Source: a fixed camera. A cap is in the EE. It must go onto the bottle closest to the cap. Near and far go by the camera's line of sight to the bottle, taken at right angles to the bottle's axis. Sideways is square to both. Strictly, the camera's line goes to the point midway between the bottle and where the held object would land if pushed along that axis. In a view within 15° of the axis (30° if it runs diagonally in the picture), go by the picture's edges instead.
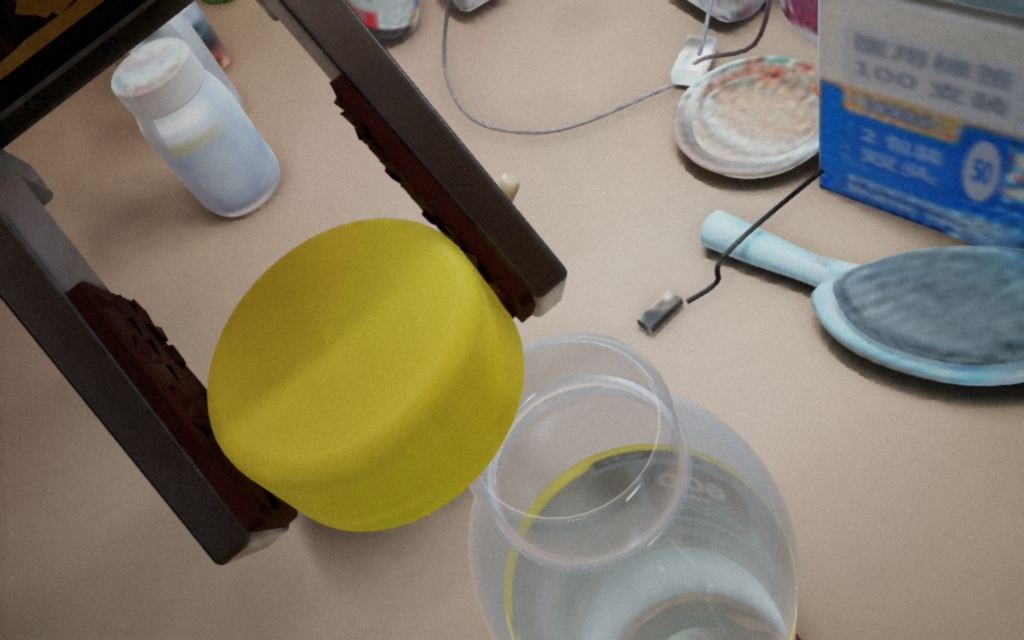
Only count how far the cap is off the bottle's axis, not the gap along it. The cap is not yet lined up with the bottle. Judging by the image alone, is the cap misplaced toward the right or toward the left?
Toward the left
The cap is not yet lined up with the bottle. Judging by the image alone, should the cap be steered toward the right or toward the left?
Toward the right
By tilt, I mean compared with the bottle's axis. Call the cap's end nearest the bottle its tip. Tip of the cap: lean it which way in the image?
Left
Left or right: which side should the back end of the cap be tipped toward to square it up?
Right
